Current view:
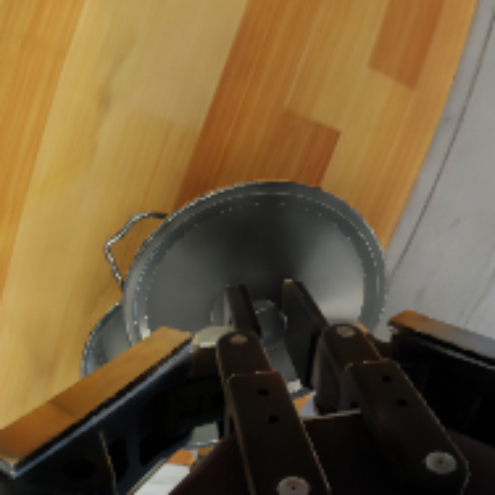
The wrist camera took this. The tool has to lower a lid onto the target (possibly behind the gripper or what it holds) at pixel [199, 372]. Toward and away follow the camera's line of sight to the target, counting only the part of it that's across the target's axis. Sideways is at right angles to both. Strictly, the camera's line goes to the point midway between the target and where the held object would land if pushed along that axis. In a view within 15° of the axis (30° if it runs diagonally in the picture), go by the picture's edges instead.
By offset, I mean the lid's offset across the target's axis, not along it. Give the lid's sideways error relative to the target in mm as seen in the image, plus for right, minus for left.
+30.9 mm
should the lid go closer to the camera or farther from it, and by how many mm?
farther from the camera, 28.3 mm
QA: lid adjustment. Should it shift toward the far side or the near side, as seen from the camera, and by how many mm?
Far side, 28.3 mm
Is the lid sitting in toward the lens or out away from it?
in
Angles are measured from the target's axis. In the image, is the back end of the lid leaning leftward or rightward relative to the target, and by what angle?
Leftward, 7.6°
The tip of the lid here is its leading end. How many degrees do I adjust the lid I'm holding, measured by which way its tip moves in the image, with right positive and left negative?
-7.6°
